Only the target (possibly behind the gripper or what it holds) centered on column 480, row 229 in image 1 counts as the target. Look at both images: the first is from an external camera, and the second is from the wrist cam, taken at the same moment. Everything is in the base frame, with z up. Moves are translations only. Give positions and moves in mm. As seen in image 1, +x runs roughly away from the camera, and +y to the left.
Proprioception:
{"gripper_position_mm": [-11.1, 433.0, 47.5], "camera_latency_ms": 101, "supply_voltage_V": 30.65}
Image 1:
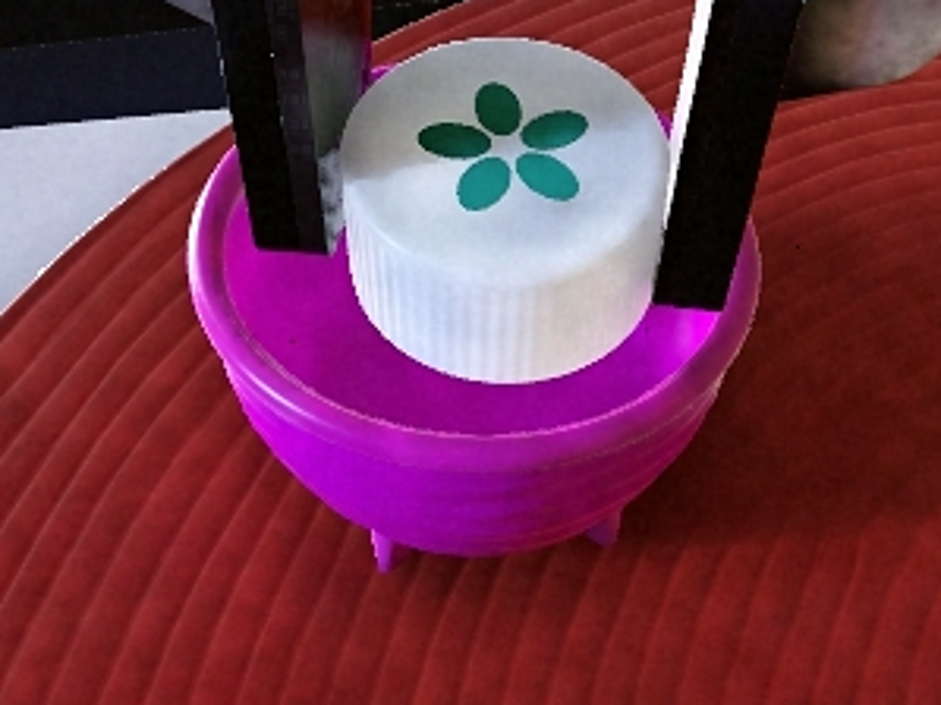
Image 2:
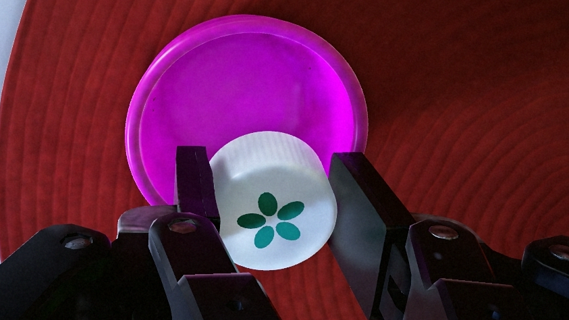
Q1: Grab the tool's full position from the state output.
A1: [-11.1, 433.0, 47.5]

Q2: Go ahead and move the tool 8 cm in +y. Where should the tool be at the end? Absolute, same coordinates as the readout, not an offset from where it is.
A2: [-11.1, 513.0, 47.5]

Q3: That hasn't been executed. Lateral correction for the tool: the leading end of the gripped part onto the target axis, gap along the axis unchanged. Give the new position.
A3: [-1.6, 435.5, 47.5]
